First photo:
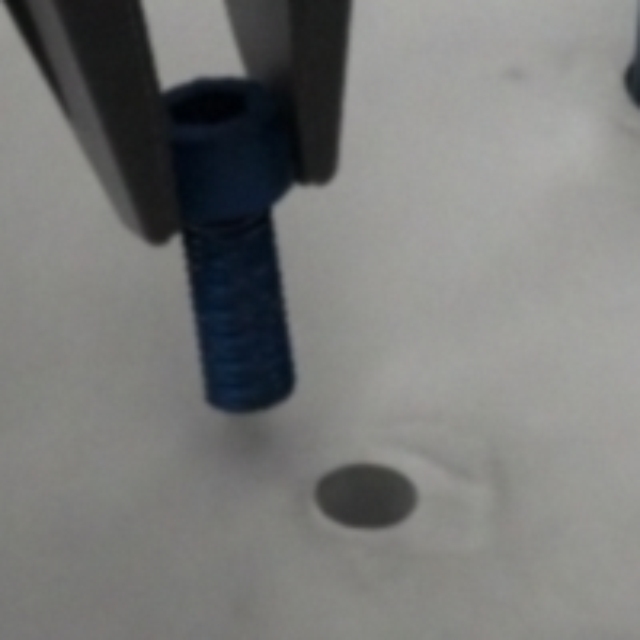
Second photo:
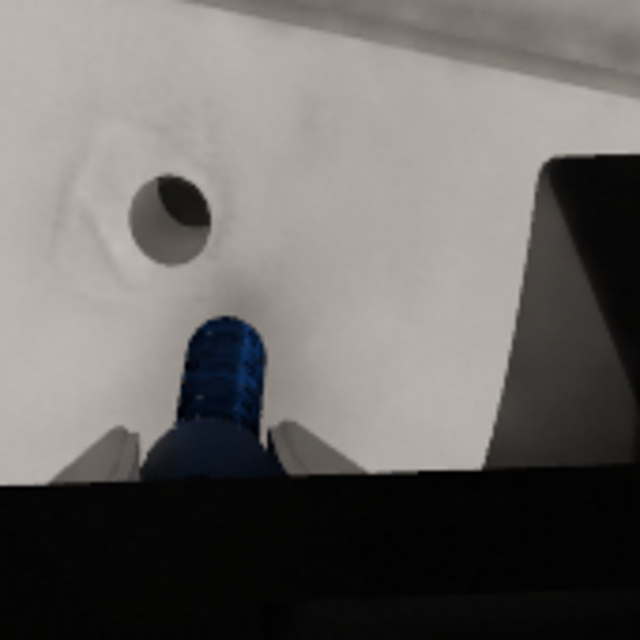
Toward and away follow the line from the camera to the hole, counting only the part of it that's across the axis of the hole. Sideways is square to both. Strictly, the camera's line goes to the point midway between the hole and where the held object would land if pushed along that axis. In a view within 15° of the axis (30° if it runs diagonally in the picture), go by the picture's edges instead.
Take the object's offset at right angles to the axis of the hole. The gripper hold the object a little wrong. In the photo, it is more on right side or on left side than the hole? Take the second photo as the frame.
Right side
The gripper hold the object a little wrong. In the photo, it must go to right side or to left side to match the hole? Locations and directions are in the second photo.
Left side
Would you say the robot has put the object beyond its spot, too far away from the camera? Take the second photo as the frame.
Yes
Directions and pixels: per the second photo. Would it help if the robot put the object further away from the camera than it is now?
No
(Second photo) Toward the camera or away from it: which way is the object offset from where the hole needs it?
Away
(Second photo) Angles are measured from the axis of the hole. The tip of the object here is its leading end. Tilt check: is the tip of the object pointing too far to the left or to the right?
left
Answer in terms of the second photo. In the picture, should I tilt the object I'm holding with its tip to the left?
No
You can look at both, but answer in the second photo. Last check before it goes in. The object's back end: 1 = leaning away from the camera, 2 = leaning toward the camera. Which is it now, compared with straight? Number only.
1
